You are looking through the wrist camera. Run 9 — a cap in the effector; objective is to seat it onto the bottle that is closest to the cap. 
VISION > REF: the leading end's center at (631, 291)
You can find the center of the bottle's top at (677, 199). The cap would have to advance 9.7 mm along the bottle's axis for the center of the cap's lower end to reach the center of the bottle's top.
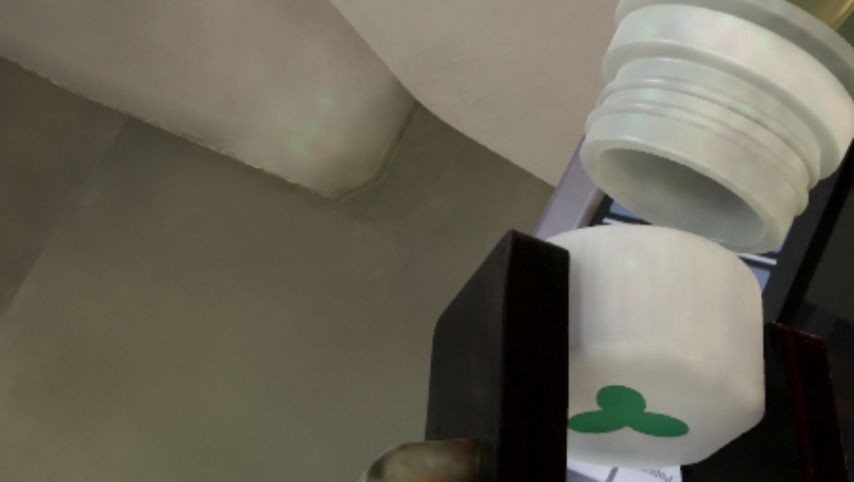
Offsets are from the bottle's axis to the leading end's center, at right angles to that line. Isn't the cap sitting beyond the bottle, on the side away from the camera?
Yes
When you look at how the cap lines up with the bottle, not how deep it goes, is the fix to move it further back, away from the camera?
No
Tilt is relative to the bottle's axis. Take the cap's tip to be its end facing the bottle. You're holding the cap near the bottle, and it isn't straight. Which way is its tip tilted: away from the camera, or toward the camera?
away
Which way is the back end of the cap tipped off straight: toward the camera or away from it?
The back end is tipped toward the camera.
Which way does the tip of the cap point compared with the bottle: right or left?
Left
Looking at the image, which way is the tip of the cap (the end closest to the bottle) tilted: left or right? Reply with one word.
left
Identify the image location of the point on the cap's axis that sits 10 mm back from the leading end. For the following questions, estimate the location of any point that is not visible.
(629, 366)
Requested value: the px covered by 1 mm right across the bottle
8.8
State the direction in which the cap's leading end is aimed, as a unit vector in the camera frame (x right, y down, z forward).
[0.08, -0.80, 0.59]
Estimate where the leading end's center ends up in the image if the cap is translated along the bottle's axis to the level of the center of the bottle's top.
(664, 221)
